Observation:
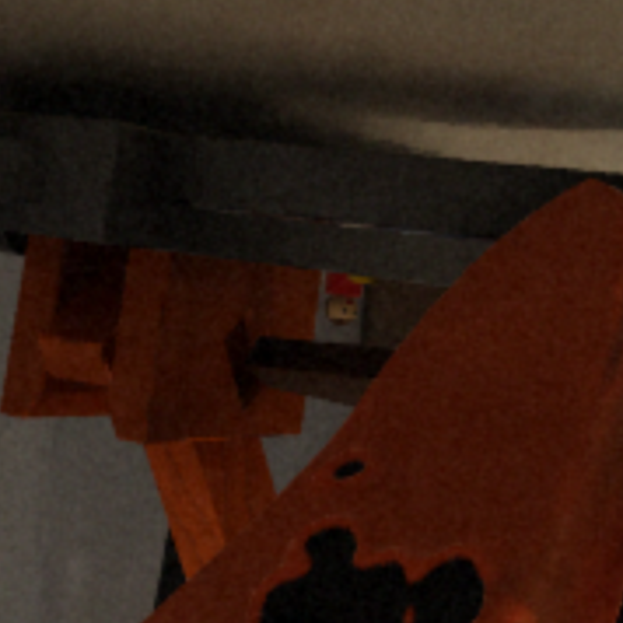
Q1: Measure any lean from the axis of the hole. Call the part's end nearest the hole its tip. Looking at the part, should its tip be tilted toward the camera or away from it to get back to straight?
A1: toward

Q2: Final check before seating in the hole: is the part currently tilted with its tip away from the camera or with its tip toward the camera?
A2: It is tilted with its tip 23° away from the camera.
